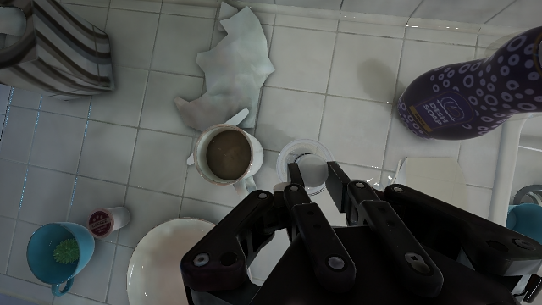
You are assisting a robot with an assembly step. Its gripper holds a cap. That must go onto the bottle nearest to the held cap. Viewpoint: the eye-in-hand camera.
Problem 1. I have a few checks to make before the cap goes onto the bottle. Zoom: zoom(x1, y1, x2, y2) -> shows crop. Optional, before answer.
zoom(250, 110, 350, 210)
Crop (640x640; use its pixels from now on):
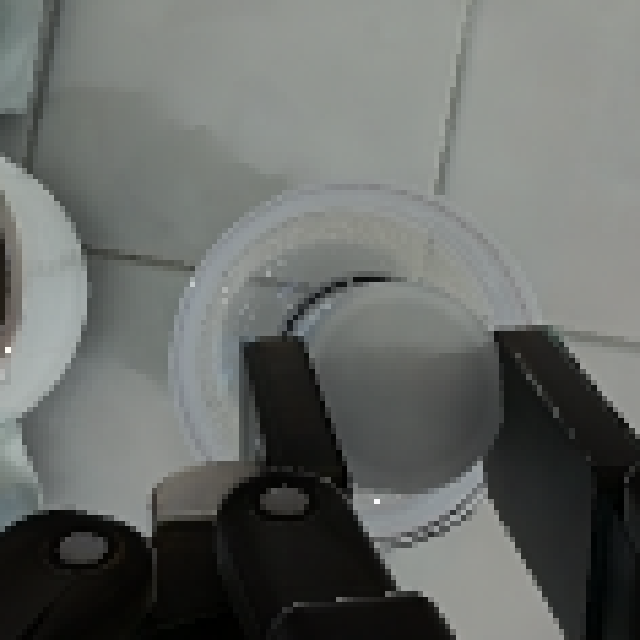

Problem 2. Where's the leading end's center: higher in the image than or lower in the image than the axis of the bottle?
Lower

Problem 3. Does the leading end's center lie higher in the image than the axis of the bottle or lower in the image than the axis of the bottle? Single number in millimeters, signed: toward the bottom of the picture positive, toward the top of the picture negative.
+2

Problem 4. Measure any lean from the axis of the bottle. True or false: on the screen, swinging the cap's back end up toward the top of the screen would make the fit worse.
True
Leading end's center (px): (380, 391)
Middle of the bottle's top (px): (371, 372)
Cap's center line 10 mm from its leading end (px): (396, 387)
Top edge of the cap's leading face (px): (377, 288)
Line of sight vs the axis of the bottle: 3°
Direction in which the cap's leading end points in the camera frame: [-0.03, 0.13, 0.99]

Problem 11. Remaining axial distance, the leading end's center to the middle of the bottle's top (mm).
Can't tell exactly from nearly end-on: roughly 0 to 16 mm. A side view would settle it.
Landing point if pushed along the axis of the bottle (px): (374, 387)
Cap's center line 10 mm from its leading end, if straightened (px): (385, 395)
